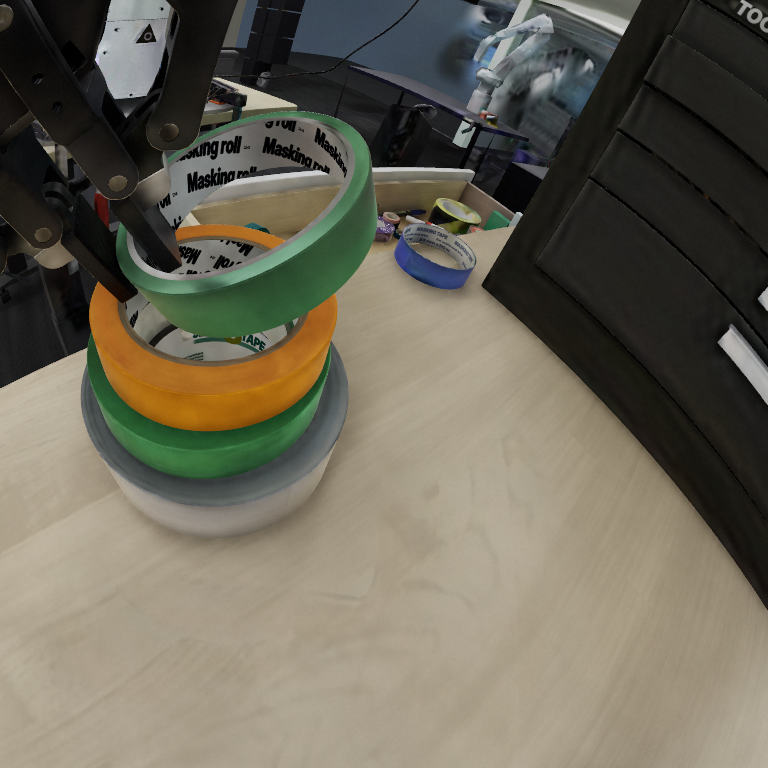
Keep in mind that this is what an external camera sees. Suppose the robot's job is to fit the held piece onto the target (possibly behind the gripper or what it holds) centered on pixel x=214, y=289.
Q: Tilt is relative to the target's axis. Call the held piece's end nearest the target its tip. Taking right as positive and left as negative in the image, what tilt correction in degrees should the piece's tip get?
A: -25°

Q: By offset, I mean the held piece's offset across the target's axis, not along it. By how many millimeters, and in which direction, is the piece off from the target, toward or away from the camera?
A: 1.4 mm away from the camera

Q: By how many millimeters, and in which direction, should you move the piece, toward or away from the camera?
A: 1.4 mm toward the camera

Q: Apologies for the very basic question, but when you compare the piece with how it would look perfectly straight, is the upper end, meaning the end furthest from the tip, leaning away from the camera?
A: No

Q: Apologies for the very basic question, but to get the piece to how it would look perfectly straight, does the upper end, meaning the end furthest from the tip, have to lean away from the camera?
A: Yes

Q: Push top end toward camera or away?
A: away

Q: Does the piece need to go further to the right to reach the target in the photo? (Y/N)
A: N

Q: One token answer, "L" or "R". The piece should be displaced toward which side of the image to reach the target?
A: L
